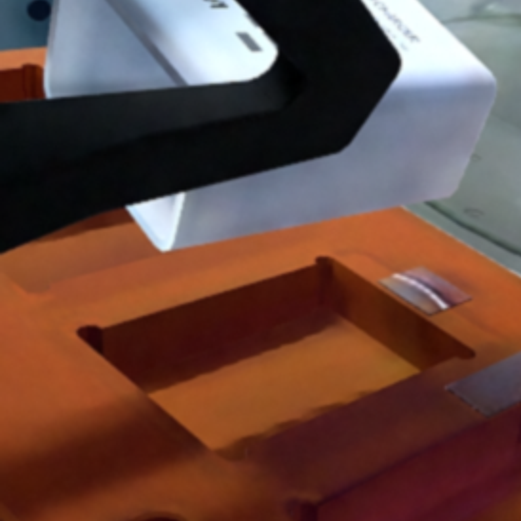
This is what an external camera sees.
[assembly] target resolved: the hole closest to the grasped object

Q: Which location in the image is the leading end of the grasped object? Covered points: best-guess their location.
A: [262, 154]
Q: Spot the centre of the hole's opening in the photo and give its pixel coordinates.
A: [285, 342]
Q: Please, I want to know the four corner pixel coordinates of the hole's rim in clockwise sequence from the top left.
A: [69, 330], [328, 253], [480, 353], [227, 465]
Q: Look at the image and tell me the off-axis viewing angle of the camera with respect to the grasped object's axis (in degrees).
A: 55
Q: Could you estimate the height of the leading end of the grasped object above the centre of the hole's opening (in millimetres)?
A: 30.3
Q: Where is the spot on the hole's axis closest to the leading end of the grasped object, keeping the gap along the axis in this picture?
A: [297, 163]
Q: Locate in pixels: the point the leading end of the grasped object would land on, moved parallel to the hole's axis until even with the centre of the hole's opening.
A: [253, 334]
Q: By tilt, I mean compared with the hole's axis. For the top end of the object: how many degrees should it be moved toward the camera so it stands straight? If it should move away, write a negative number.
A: -11°
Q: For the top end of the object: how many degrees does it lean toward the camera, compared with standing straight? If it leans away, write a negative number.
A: +11°
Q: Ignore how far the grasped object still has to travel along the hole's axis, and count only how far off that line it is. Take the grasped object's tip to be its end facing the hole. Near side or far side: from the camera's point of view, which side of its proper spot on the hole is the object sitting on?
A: Far side
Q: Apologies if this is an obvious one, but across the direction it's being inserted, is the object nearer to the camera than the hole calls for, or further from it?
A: further
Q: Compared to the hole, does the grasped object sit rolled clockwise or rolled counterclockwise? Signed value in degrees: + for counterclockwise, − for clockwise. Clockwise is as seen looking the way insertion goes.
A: -4
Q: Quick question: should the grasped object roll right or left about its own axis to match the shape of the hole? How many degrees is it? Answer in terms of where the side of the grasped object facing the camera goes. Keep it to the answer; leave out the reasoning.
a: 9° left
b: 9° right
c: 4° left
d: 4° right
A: d
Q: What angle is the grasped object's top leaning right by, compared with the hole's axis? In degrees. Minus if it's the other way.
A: +10
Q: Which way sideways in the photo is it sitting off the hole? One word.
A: left
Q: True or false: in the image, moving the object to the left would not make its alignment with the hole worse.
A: False
